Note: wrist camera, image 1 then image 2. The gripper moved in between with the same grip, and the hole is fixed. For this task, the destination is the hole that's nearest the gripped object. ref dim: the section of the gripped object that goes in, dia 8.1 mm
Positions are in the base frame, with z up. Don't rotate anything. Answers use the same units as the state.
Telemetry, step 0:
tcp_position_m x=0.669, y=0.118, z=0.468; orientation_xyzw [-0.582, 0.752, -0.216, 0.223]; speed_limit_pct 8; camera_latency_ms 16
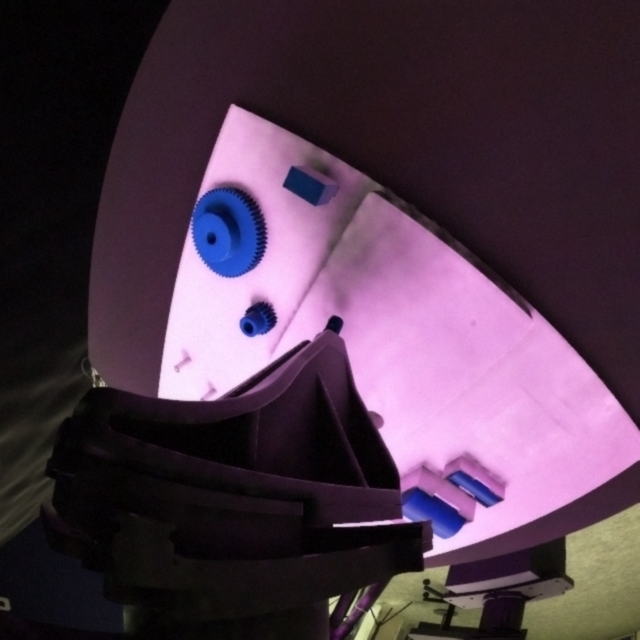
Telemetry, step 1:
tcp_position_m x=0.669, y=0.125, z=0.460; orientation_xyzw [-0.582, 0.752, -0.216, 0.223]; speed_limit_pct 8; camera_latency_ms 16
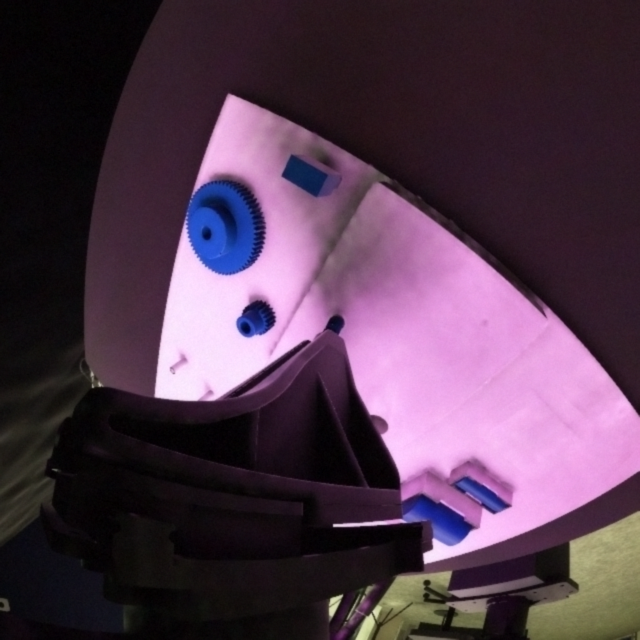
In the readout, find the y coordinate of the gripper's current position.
0.125 m
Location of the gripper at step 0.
x=0.669, y=0.118, z=0.468
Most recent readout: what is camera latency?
16 ms
